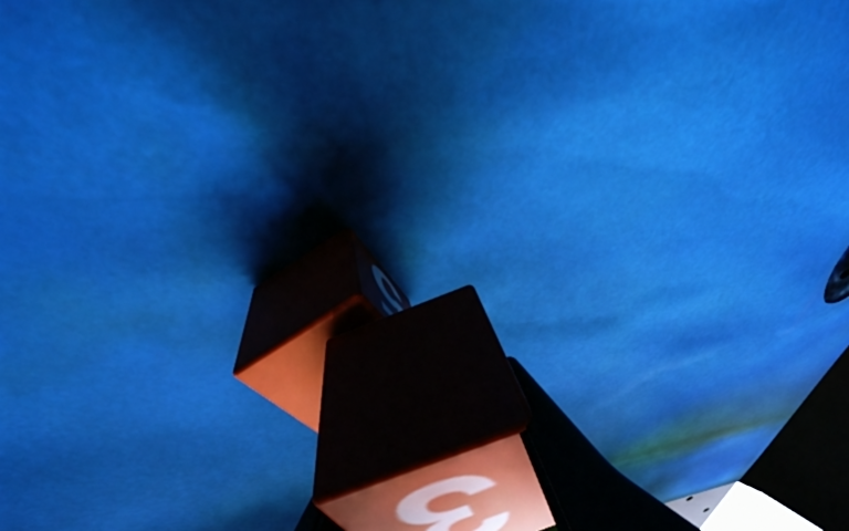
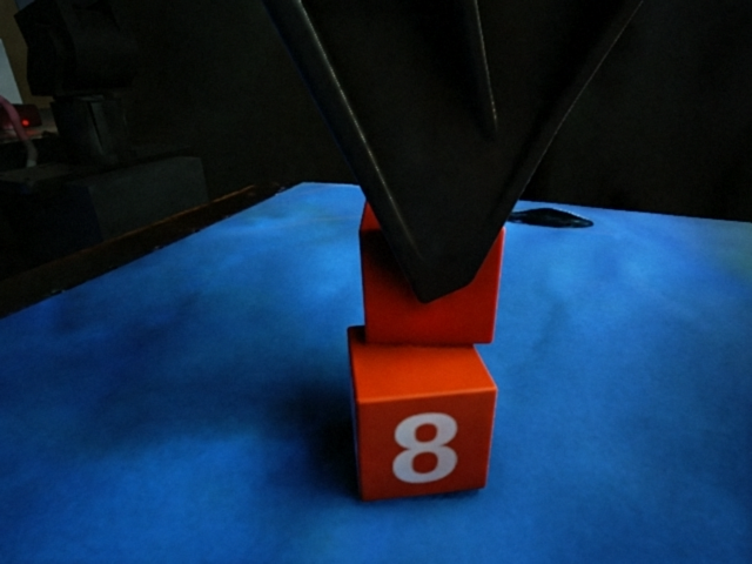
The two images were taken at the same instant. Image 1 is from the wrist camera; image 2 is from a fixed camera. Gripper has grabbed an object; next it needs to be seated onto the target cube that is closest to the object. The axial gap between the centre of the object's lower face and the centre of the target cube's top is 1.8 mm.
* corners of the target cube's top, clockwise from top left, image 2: [345, 324], [459, 315], [499, 388], [354, 401]
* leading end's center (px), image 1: [424, 360]

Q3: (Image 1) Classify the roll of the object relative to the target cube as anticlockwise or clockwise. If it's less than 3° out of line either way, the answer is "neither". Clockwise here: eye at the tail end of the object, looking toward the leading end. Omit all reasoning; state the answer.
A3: clockwise

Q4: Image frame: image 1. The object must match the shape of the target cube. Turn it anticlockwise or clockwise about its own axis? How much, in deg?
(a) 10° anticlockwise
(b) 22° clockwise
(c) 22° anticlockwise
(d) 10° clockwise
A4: a
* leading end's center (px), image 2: [426, 310]
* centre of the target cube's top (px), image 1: [341, 376]
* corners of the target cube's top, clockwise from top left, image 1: [228, 376], [359, 292], [437, 377], [328, 442]
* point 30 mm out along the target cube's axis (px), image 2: [416, 229]
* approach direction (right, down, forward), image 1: [-0.23, -0.51, 0.83]
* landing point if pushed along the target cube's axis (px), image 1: [422, 353]
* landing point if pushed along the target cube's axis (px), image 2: [426, 316]

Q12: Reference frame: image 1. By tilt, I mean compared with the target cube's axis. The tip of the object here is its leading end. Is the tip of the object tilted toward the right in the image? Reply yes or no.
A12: yes

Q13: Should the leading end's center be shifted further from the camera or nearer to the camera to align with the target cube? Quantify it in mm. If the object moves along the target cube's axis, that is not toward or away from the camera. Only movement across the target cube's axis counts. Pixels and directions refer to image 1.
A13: further, 1.3 mm

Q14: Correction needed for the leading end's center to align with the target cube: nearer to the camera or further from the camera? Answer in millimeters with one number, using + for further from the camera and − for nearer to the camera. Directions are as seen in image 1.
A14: 1.3
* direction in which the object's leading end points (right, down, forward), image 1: [-0.16, -0.53, 0.83]
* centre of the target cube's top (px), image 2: [414, 352]

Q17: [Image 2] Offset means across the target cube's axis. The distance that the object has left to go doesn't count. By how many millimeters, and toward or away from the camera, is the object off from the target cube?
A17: 17.0 mm away from the camera.

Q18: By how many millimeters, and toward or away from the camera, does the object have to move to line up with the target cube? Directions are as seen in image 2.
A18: 17.0 mm toward the camera.

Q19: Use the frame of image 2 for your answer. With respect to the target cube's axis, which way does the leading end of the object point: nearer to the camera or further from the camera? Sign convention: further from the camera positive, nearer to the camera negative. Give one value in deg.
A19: 5

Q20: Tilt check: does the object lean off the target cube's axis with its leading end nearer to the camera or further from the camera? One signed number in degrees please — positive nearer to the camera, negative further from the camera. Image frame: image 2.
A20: -5
